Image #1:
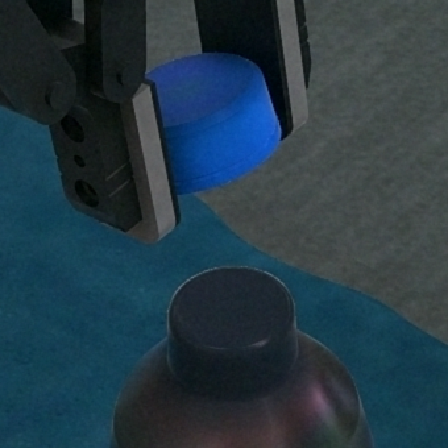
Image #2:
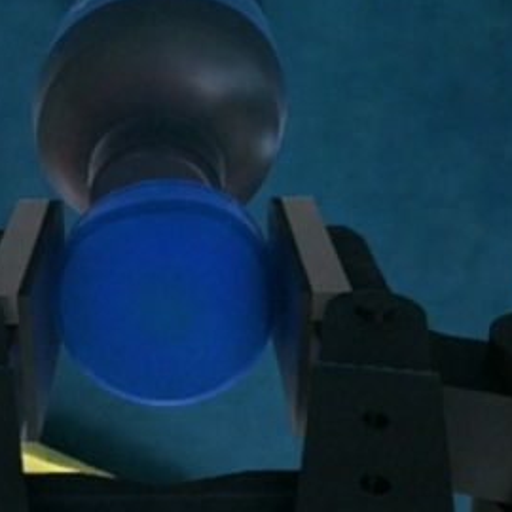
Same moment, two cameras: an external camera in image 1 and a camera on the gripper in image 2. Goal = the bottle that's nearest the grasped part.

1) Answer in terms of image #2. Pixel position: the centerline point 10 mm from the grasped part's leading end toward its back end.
[166, 294]

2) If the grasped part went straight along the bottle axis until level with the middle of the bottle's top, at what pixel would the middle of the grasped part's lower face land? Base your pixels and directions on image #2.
[164, 171]

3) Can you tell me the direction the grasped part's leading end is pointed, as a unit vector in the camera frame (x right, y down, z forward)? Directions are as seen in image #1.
[0.28, 0.82, 0.50]

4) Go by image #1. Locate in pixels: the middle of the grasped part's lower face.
[200, 151]

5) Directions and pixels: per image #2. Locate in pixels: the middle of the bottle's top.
[156, 207]

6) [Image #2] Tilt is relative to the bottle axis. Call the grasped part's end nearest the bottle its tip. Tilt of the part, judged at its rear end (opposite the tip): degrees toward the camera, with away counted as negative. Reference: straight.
17°

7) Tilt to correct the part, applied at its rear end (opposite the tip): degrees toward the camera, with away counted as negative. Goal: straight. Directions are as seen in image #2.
-17°

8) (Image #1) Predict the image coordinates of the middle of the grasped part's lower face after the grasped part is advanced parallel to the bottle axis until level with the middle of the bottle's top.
[208, 285]

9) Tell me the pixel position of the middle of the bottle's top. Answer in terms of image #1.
[231, 305]

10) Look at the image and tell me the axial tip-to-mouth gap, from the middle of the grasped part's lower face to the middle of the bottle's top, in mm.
38.1

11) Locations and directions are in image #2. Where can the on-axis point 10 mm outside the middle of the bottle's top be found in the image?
[156, 232]

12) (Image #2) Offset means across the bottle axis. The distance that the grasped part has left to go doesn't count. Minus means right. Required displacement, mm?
1.6 mm

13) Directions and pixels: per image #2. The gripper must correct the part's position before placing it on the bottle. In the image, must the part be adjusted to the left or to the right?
To the left

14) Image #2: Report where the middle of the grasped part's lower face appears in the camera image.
[165, 276]

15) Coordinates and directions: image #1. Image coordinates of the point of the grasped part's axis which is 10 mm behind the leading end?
[187, 109]

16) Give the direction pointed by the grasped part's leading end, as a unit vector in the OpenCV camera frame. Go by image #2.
[-0.02, -0.16, 0.99]

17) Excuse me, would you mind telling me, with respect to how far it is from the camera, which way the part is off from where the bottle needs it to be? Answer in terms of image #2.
Too near the camera

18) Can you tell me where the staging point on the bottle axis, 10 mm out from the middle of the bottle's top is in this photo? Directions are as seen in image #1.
[229, 271]
